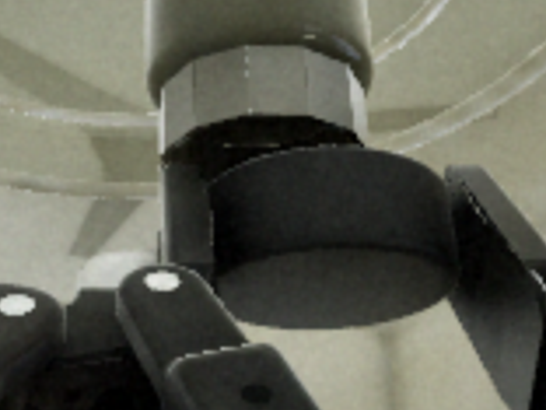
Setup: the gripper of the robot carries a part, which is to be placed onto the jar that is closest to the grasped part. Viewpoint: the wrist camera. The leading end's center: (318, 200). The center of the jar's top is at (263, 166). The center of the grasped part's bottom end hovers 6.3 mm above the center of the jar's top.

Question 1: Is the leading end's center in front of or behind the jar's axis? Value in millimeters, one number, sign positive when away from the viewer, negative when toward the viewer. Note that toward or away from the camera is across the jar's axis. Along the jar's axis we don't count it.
1.8
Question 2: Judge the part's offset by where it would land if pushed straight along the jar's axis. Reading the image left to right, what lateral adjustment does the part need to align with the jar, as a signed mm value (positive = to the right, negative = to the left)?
-9.1 mm
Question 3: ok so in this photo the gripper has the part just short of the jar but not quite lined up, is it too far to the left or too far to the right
too far to the right
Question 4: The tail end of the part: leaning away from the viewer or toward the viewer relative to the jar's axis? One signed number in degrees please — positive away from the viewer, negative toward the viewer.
1
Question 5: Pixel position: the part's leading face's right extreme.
(446, 191)
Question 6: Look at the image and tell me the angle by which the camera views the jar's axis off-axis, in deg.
63
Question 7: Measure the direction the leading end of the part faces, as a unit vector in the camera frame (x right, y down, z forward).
[0.01, -0.88, 0.48]
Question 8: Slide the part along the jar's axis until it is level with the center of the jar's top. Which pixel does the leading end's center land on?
(315, 167)
